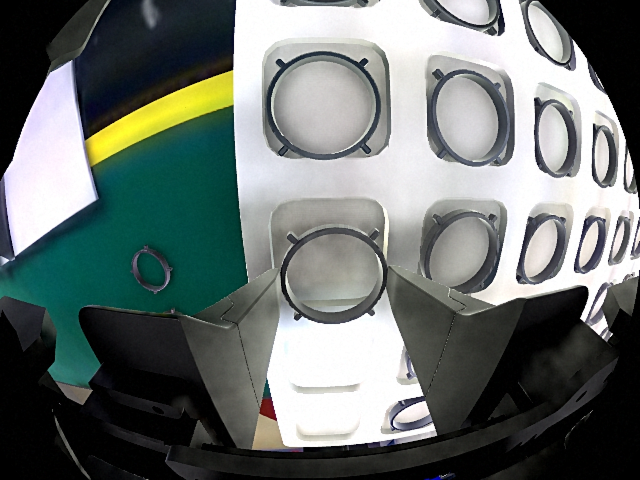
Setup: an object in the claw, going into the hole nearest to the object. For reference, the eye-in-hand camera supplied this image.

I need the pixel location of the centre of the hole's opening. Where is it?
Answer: x=329, y=256

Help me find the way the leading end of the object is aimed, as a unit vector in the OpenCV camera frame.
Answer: [-0.05, -0.31, 0.95]

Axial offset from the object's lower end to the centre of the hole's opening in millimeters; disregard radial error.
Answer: 1.9 mm

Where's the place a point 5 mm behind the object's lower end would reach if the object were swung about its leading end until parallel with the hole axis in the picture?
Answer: x=334, y=278

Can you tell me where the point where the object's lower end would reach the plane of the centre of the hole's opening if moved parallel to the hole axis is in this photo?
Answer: x=333, y=271

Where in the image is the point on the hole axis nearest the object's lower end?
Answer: x=330, y=258

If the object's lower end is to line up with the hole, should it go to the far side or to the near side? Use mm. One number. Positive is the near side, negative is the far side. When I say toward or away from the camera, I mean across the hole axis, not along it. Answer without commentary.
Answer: 7.7

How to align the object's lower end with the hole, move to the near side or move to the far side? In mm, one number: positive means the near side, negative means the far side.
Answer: 7.7
